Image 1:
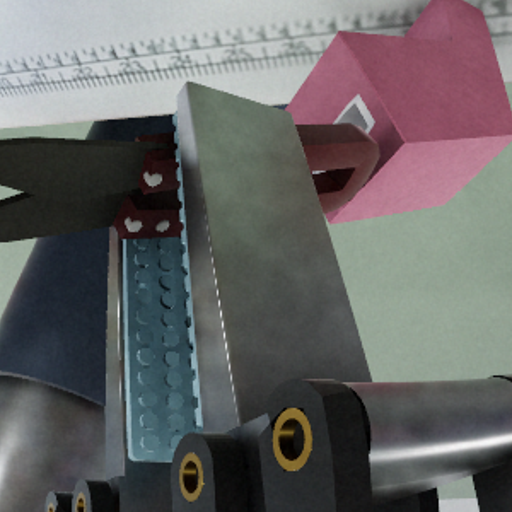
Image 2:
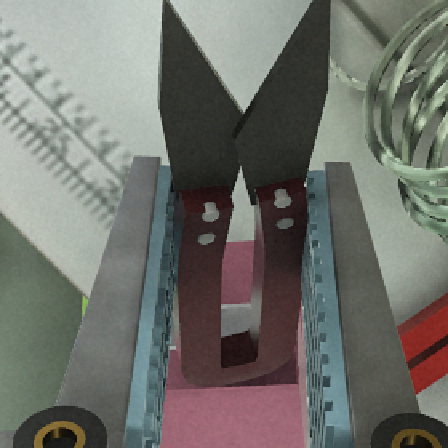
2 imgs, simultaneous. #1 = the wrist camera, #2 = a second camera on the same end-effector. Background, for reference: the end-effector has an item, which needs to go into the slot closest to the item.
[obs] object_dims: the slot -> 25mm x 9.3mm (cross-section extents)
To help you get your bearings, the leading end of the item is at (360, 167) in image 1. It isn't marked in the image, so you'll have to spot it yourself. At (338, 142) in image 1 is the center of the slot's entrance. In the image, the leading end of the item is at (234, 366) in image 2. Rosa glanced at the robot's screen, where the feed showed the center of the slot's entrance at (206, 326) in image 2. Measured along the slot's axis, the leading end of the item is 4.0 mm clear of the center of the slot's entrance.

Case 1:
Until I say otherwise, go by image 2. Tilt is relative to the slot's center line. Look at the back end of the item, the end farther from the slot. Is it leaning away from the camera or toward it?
Toward it

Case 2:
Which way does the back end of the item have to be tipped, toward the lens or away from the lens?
Away from the lens

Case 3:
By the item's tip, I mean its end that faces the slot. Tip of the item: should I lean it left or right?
Right.

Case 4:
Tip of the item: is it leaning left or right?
Left.

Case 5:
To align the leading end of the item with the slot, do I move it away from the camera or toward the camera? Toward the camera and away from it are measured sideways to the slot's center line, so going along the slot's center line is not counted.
Away

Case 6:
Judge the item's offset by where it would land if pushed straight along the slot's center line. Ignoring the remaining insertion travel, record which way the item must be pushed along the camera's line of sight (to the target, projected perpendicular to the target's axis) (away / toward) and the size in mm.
Away, 14.0 mm

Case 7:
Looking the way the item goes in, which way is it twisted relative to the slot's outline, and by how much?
Counterclockwise, 13°

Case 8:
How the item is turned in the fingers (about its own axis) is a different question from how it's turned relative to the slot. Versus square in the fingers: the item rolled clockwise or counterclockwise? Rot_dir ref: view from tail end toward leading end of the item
Counterclockwise
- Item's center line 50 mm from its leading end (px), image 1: (206, 183)
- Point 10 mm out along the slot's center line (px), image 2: (201, 301)
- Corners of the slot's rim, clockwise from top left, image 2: (153, 311), (261, 306), (262, 341), (150, 347)
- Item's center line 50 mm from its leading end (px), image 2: (238, 242)
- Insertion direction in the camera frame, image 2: [0.06, 0.68, 0.73]
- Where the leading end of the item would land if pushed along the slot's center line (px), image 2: (235, 376)
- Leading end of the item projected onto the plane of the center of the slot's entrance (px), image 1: (371, 166)

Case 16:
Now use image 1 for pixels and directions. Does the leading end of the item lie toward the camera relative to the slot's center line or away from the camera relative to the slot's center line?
Toward

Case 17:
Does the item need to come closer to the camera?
No.

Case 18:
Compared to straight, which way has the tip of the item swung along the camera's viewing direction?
Away from the camera

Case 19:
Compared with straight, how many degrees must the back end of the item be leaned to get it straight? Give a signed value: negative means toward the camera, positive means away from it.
+8°
